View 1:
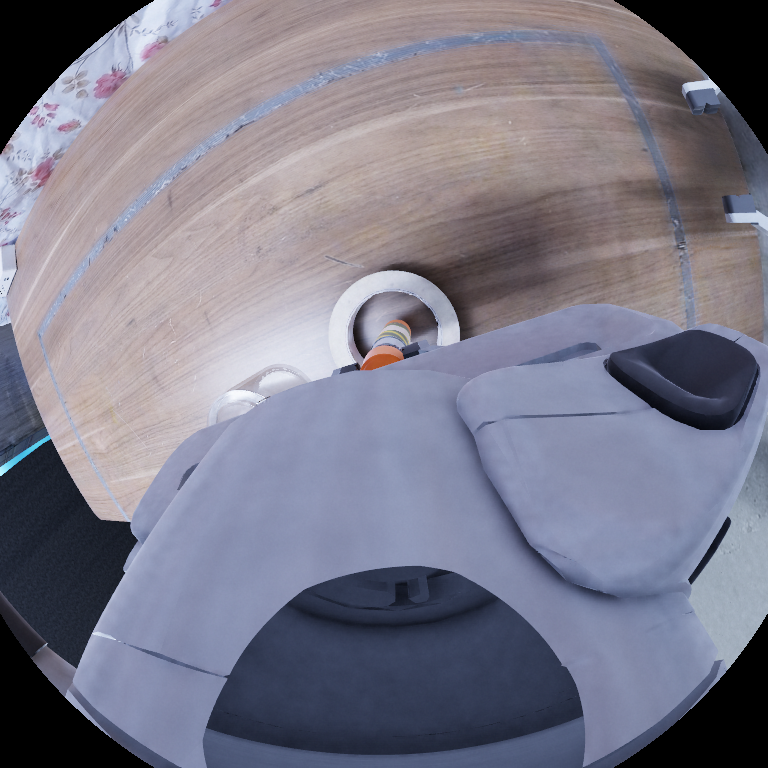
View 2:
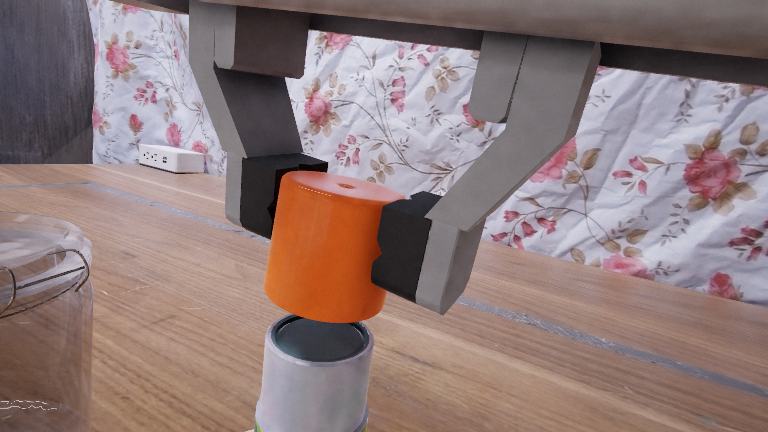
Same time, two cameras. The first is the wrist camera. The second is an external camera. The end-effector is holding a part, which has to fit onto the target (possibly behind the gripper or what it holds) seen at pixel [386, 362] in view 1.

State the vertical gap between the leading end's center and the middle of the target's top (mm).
10.4 mm

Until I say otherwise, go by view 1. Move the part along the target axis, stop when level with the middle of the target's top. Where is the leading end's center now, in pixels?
(386, 362)

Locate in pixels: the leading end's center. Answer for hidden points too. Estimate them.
(385, 367)

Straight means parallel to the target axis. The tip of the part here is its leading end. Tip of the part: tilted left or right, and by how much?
Left by 3°

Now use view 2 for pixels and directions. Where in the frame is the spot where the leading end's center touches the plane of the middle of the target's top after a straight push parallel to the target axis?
(321, 333)

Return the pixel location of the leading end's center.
(325, 291)

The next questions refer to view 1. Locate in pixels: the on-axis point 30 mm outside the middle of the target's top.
(381, 378)

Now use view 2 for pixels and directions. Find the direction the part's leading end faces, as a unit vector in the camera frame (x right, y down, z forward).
[-0.22, 0.95, 0.22]

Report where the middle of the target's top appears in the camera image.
(321, 333)

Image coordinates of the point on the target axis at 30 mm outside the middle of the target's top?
(334, 204)

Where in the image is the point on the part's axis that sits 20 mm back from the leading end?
(342, 204)

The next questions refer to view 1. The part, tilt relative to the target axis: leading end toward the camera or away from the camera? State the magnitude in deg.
away, 4°

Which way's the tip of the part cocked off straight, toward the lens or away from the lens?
Away

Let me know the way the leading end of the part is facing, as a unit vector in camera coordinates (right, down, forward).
[0.03, -0.30, 0.95]
